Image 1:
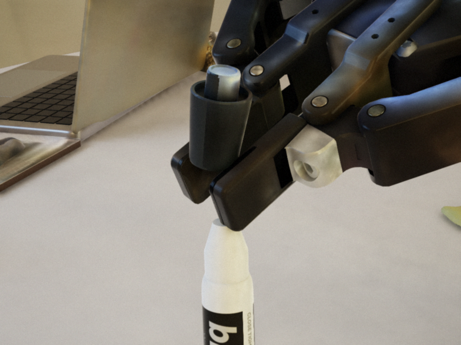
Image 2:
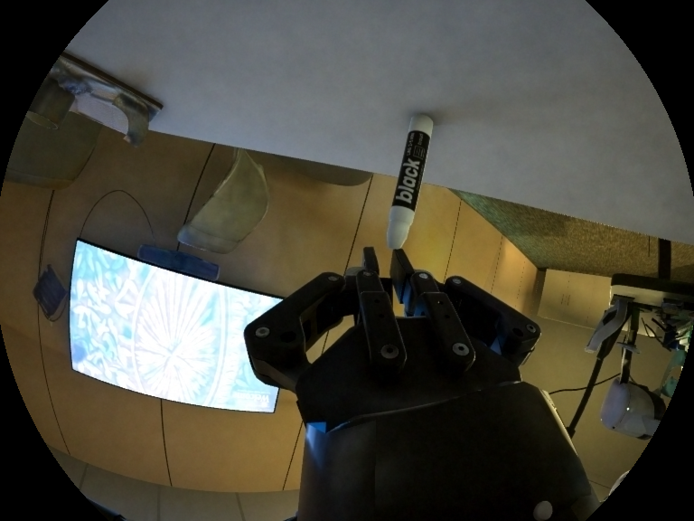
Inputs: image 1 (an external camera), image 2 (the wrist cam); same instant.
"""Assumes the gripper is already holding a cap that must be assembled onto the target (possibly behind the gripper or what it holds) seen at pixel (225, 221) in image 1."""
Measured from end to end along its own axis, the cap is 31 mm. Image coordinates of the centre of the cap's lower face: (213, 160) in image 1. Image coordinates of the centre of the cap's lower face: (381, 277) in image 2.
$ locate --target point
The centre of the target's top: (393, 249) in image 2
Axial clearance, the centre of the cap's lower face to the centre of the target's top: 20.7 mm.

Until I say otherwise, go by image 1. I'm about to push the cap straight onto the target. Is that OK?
No. Tilt the cap's back end 8° to the left and 9° away from the viewer, pivoting on its leading end. Shift the cap 3.1 mm to the right. Then slide it straight on.

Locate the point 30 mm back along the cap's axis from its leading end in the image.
(224, 71)

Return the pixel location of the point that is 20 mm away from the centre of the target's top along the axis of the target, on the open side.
(223, 162)

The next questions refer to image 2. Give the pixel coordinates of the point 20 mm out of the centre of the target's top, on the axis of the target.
(385, 277)

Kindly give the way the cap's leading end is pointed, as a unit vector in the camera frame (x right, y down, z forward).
[0.06, -1.00, 0.04]

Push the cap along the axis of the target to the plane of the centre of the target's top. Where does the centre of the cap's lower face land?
(389, 248)

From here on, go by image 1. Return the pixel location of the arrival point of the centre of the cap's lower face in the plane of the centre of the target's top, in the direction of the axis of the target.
(215, 221)

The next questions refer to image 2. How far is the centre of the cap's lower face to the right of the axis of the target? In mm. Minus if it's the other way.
-2.7
